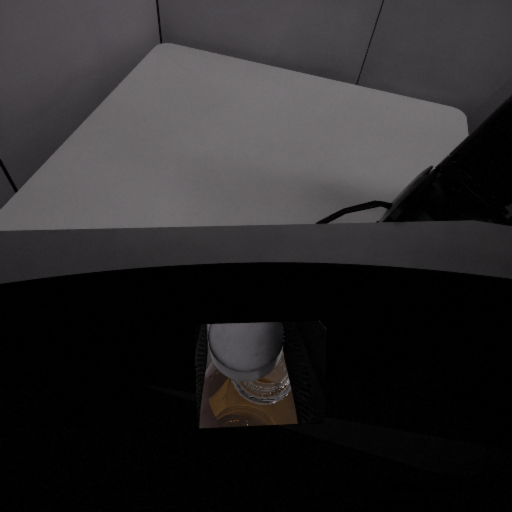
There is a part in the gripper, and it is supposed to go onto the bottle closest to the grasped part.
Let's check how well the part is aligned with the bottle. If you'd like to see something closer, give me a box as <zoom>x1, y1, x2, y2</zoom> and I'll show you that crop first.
<zoom>160, 270, 350, 460</zoom>
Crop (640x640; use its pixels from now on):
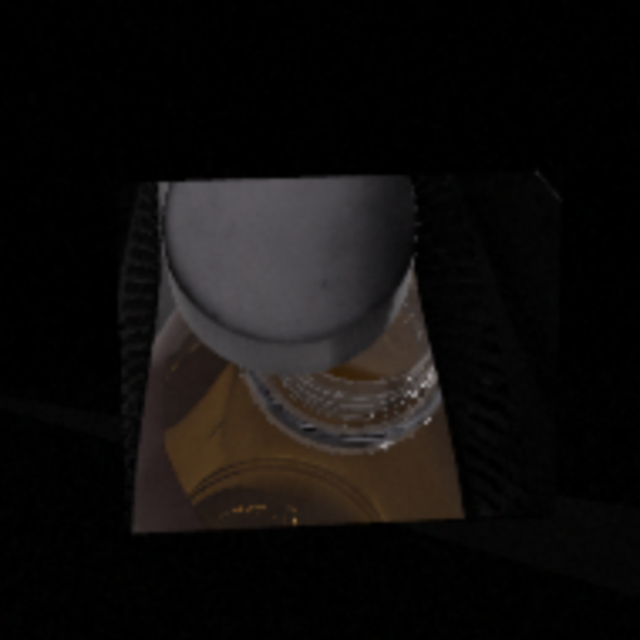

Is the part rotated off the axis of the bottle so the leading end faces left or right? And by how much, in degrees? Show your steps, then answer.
Leading end at [290, 254]
10 mm back along its center line: [289, 222]
If it were straight, that would be at [295, 220]
The difference has a component of 5.5 px left
At about 8.47 px/mm, that's 5.5 / 8.47 = 0.6 mm
Its back end leans asin(0.6 / 10) = 3° that way, so its leading end points right
Answer: 3° right

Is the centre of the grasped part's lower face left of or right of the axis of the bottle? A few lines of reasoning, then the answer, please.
Leading end at [290, 254], bottle at [358, 296]
Gap along the axis ≈ 5.5 mm
Pushed straight on, it lands at [287, 272]
Its miss has a component of 74.5 px left
Scale that way ≈ 7.88 px/mm
Offset = 74.5 / 7.88 = 9.5 mm
Answer: Left

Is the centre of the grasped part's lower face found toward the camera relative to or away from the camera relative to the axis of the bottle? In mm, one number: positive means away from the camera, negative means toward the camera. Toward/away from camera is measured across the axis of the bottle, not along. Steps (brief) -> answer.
Leading end at [290, 254], bottle at [358, 296]
Gap along the axis ≈ 5.5 mm
Pushed straight on, it lands at [287, 272]
Its miss has a component of 6.4 px away from the camera
Scale that way ≈ 7.46 px/mm
Offset = 6.4 / 7.46 = 0.9 mm
Answer: 0.9
